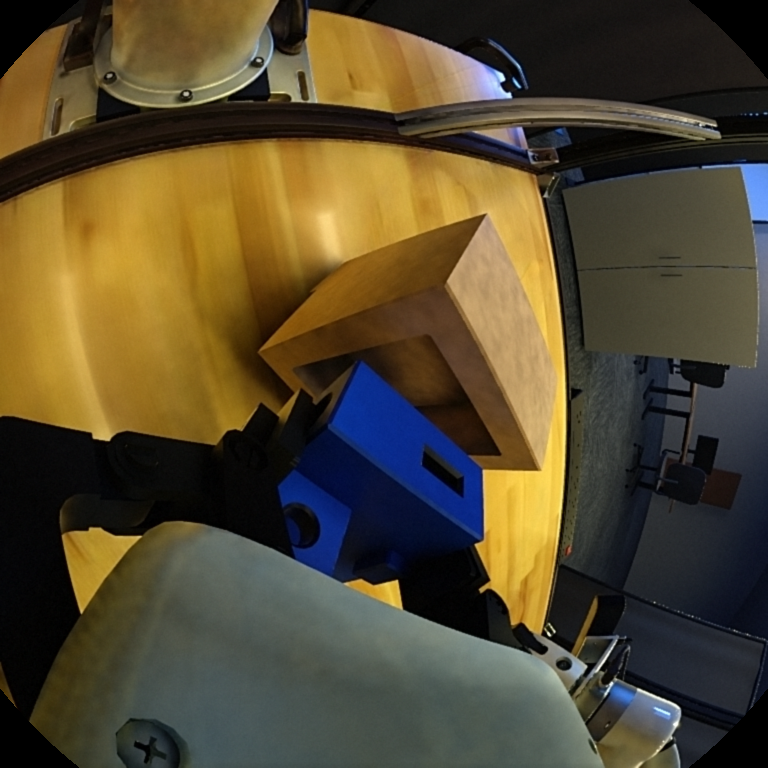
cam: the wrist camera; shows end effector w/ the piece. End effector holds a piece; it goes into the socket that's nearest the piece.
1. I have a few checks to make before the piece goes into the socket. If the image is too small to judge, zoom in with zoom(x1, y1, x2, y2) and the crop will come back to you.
zoom(180, 260, 640, 720)
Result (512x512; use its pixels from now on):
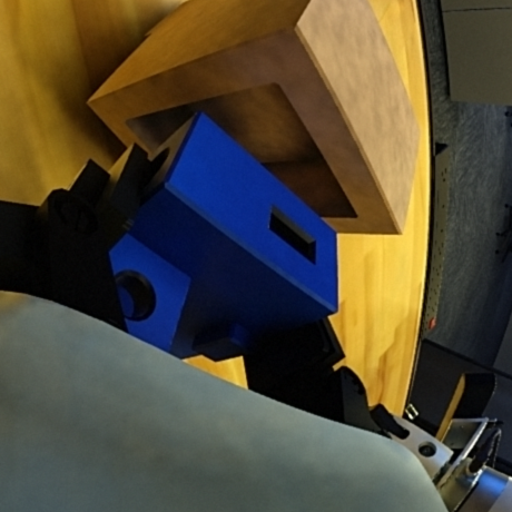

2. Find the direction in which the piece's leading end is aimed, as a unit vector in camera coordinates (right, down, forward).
[0.18, -0.54, 0.82]

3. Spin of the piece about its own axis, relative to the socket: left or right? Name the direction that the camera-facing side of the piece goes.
left

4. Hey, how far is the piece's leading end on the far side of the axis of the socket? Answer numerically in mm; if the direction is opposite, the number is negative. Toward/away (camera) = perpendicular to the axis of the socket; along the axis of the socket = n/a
0.8

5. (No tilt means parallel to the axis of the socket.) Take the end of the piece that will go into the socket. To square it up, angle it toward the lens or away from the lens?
Toward the lens

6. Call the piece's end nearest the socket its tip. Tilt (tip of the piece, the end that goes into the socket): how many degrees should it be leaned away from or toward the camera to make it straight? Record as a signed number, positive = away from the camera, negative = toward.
-22°

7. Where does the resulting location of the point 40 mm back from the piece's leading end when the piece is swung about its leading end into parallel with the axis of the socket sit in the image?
x=139, y=327

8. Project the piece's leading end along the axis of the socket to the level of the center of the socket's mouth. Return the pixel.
x=231, y=167

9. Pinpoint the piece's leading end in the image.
x=195, y=229

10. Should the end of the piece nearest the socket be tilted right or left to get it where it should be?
right

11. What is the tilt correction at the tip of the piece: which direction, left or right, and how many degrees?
Right, 8°

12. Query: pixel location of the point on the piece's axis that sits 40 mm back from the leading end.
x=163, y=326

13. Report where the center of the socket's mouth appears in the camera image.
x=232, y=167

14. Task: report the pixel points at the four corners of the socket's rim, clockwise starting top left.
x=122, y=120, x=277, y=81, x=359, y=218, x=208, y=212

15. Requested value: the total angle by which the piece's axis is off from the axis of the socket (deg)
23°
